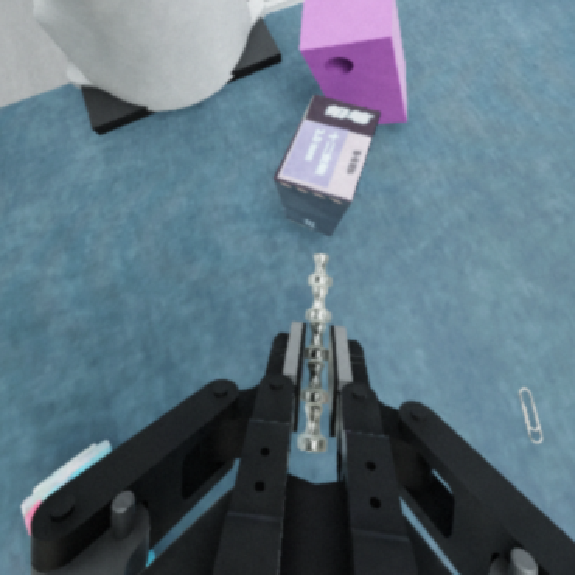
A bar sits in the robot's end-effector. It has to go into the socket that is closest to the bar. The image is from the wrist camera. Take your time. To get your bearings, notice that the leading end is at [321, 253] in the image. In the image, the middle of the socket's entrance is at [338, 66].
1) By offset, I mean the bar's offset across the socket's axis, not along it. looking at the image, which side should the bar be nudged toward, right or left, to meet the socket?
right

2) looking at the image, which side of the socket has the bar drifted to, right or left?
left

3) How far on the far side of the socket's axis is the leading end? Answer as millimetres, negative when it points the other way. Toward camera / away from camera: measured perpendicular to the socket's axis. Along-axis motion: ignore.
5.3

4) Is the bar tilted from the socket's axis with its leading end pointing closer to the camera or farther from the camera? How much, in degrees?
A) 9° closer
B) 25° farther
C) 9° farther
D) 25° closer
C

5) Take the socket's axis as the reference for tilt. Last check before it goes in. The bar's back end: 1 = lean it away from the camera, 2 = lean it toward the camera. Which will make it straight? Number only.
1

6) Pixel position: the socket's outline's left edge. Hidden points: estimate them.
[324, 65]

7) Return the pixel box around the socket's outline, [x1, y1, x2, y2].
[324, 57, 353, 74]

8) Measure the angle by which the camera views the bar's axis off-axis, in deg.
75°

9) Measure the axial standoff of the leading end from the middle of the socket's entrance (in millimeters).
111.2 mm

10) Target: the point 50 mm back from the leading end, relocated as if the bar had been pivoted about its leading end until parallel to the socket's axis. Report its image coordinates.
[315, 365]

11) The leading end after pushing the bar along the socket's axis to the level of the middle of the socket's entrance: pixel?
[330, 70]
